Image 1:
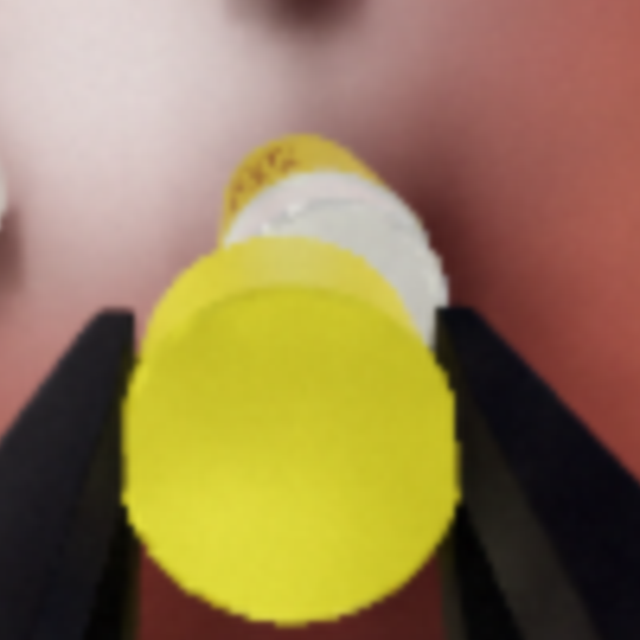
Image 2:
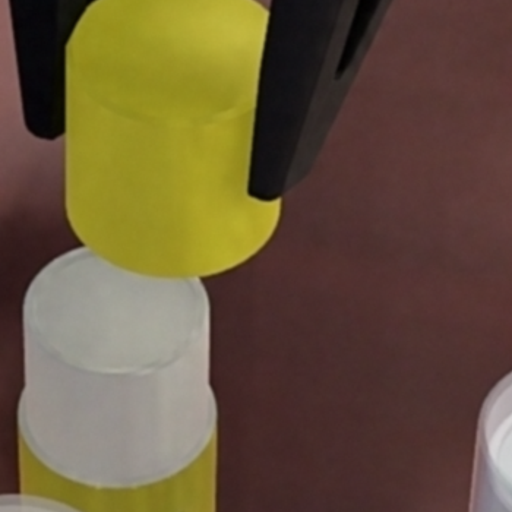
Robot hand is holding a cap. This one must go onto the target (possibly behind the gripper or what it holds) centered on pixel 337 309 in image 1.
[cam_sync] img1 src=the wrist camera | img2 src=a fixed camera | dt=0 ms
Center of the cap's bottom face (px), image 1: (281, 373)
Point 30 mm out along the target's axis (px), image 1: (363, 376)
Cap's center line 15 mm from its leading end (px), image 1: (286, 420)
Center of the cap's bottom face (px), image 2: (173, 204)
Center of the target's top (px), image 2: (116, 306)
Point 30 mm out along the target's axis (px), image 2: (115, 127)
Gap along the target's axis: 17.5 mm
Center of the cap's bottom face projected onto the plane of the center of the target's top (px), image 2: (172, 305)
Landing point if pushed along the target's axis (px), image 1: (276, 334)
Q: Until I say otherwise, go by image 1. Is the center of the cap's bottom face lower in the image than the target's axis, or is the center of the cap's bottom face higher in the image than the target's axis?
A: Lower
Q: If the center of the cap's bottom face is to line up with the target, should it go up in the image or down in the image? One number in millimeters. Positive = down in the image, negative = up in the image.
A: -2.6
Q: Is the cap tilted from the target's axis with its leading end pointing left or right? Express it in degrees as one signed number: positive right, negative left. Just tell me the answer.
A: 0
